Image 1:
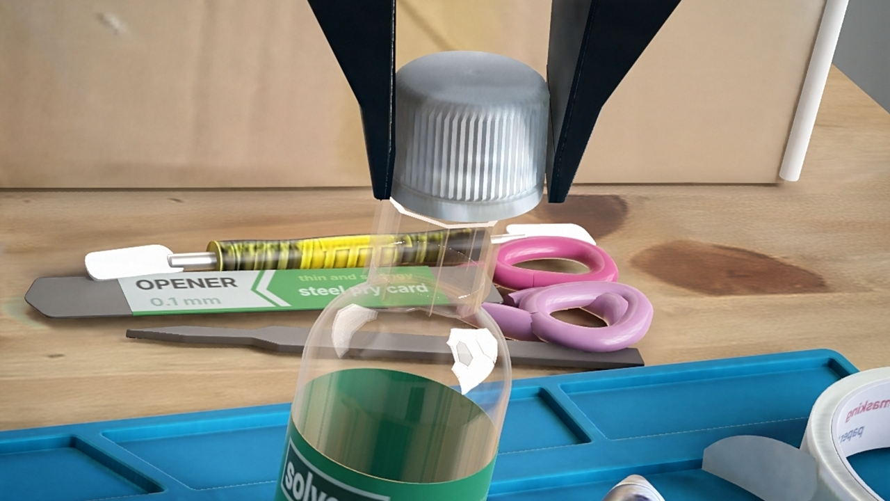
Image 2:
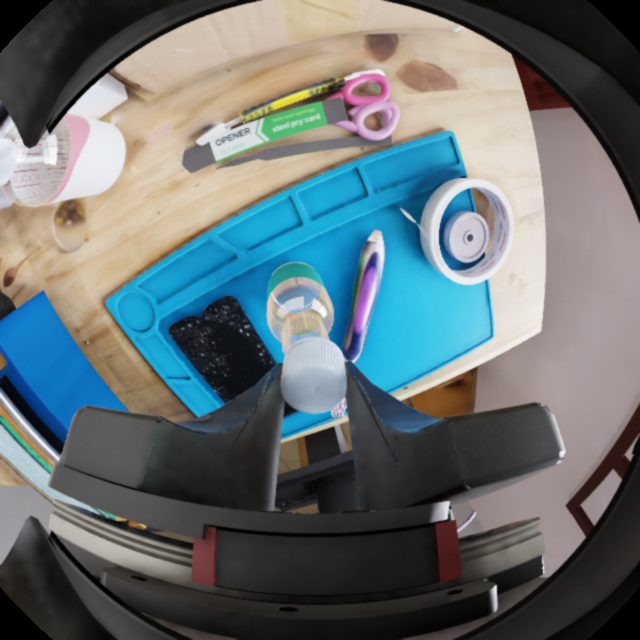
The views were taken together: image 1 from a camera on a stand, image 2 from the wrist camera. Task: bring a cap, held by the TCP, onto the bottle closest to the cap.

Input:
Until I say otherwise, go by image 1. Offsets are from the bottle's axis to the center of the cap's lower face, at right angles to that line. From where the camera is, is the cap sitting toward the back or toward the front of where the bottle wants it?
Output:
front
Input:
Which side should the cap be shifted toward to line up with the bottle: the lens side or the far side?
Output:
the far side
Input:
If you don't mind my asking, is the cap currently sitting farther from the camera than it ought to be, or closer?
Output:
closer
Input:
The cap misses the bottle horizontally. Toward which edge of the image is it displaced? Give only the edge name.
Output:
right
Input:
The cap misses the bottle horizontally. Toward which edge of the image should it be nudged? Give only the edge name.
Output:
left
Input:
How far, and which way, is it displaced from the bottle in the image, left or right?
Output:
3.5 mm right
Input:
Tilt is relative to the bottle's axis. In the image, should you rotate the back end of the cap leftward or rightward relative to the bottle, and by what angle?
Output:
Rightward, 8°
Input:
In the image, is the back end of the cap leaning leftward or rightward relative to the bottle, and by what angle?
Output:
Leftward, 8°
